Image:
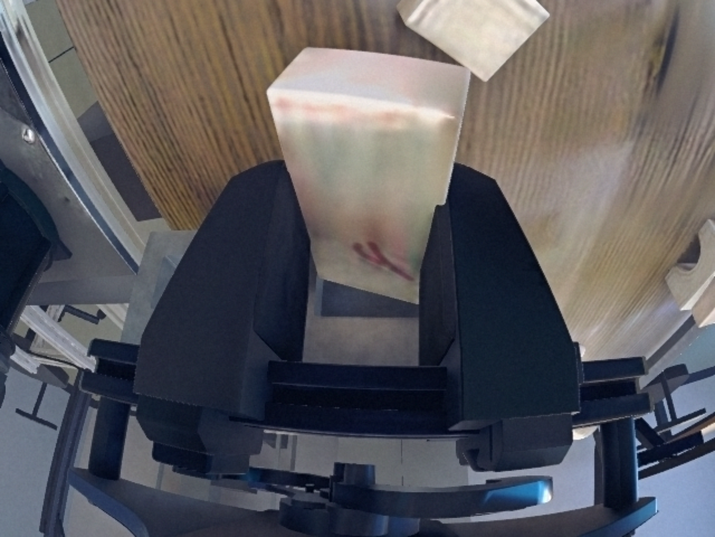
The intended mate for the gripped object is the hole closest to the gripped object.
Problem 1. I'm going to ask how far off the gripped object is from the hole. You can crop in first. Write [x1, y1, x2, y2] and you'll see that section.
[200, 0, 590, 390]
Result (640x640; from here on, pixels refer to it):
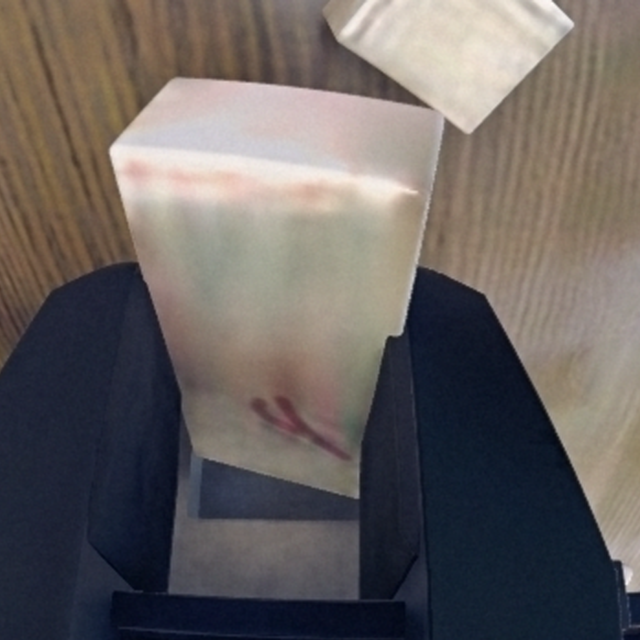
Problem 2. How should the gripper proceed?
Roll the gripped object 16° counterclockwise, as seen from its back end. Move the gripped object 4.0 mm to the near side. Then guide it straight in.
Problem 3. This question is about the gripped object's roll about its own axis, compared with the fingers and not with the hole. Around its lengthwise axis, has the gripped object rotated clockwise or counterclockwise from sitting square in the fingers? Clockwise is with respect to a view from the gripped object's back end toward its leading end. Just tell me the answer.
clockwise
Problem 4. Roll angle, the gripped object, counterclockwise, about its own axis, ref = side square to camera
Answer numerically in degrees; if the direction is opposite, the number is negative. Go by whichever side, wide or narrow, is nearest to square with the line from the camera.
-17
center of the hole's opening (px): (286, 467)
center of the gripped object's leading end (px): (288, 440)
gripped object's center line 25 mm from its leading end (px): (287, 348)
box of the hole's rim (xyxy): [186, 418, 386, 520]
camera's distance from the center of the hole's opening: 10.1 cm
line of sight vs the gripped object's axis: 29°
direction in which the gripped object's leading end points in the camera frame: [0.05, 0.49, 0.87]
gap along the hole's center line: 2.2 mm
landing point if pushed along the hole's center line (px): (288, 446)
